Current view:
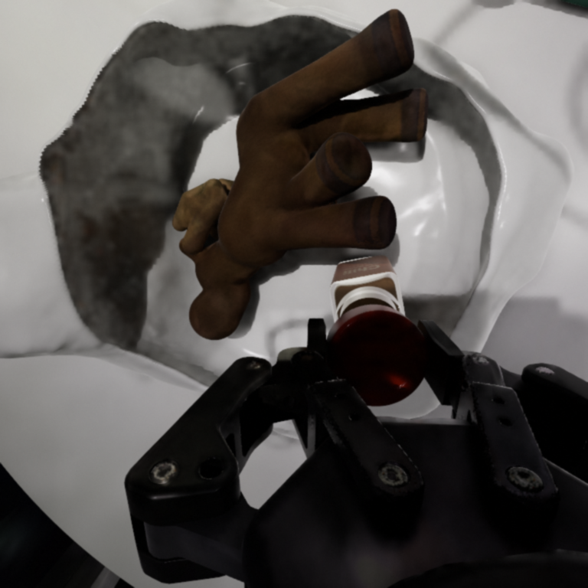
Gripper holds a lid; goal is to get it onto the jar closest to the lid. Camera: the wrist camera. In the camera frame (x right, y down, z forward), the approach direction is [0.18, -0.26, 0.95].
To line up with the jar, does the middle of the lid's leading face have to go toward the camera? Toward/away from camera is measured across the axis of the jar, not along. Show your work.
Leading end at x=371, y=349, jar at x=369, y=326
Gap along the axis ≈ 26.8 mm
Pushed straight on, it lands at x=370, y=329
Its miss has a component of 3.4 px away from the camera
Scale that way ≈ 1.72 px/mm
Offset = 3.4 / 1.72 = 2.0 mm
=> yes

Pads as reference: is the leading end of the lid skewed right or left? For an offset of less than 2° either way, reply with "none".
none

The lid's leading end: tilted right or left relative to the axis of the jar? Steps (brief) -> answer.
Leading end at x=371, y=349
10 mm back along its center line: x=375, y=356
If it were straight, that would be at x=372, y=358
The difference has a component of 3.6 px right
At about 2.3 px/mm, that's 3.6 / 2.3 = 1.6 mm
Its rear end leans asin(1.6 / 10) = 9° that way, so its leading end points left
=> left
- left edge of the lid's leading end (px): x=324, y=353
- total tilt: 11°
